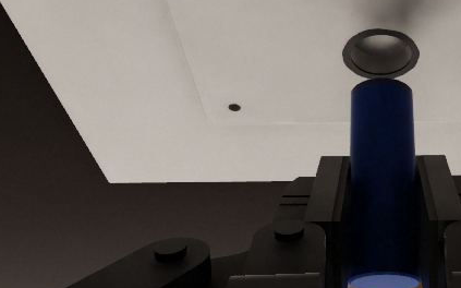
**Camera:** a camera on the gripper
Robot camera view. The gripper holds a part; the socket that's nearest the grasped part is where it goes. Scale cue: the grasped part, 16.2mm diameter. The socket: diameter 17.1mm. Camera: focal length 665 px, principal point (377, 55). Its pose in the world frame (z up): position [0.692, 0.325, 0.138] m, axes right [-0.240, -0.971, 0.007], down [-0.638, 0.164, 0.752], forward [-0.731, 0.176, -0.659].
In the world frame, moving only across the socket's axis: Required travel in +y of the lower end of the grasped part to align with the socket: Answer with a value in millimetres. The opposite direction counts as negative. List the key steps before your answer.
Move right ≈ 0.0 mm, along [-0.23, -0.97, 0.00]
Move away from the camera ≈ 3.1 mm, along [-0.97, 0.23, 0.00]
y: 0.0 × -0.97 + 3.1 × 0.23 = 0.7 mm
=> +0.7

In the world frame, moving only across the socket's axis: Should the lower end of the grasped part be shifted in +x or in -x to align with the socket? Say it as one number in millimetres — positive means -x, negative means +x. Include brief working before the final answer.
Move right ≈ 0.0 mm, along [-0.23, -0.97, 0.00]
Move away from the camera ≈ 3.1 mm, along [-0.97, 0.23, 0.00]
x: 0.0 × -0.23 + 3.1 × -0.97 = -3.0 mm
=> +3.0

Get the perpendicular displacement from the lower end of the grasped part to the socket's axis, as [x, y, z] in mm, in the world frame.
[-3.0, 0.7, 0.0]

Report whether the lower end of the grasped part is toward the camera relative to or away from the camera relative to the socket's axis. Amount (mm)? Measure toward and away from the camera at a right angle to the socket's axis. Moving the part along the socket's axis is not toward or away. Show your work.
Leading end at (381, 92), socket at (381, 55)
Gap along the axis ≈ 15.6 mm
Pushed straight in, it lands at (380, 48)
Its miss has a component of 7.3 px toward the camera
Scale that way ≈ 2.38 px/mm
Offset = 7.3 / 2.38 = 3.1 mm
=> Toward, 3.1 mm

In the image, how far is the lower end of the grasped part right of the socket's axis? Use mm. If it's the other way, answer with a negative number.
0.0

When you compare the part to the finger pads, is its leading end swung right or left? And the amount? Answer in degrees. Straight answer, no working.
0°

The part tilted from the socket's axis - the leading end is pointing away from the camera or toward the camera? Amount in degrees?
Toward, 8°

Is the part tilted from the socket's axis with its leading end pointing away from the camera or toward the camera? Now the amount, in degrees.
Toward, 8°

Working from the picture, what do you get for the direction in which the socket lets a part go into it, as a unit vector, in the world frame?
[0.00, 0.00, -1.00]
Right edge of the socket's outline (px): (411, 55)
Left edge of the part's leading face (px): (350, 93)
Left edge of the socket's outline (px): (350, 56)
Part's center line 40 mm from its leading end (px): (383, 244)
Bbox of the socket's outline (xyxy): [350, 34, 411, 75]
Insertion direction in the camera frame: [-0.01, -0.75, 0.66]
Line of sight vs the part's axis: 60°
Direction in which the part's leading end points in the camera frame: [-0.01, -0.83, 0.55]
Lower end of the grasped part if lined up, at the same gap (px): (381, 99)
